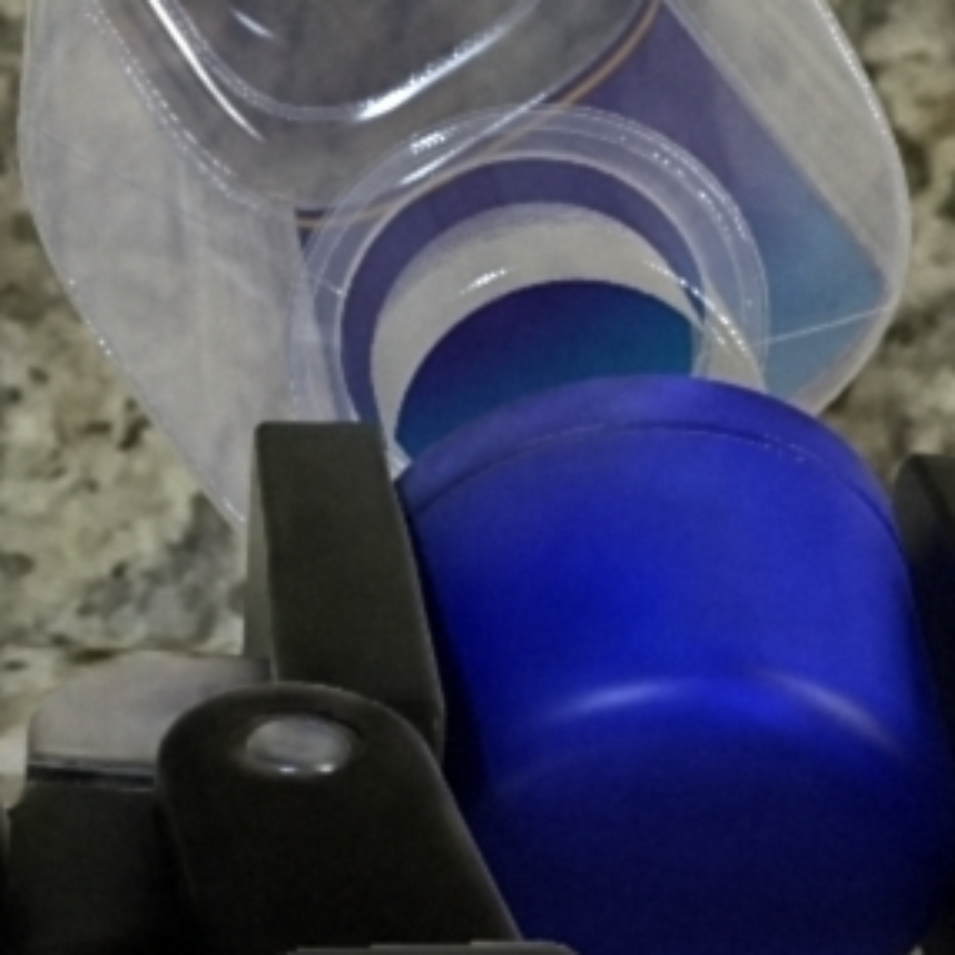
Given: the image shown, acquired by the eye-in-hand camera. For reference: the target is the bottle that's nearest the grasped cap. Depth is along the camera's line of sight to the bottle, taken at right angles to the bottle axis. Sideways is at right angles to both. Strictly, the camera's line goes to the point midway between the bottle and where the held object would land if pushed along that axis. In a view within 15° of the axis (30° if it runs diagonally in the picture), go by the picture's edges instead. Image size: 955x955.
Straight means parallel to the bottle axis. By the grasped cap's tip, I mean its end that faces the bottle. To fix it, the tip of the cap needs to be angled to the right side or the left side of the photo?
It needs to be angled to the left side.
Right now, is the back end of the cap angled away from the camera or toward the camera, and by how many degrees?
Away from the camera, 18 degrees
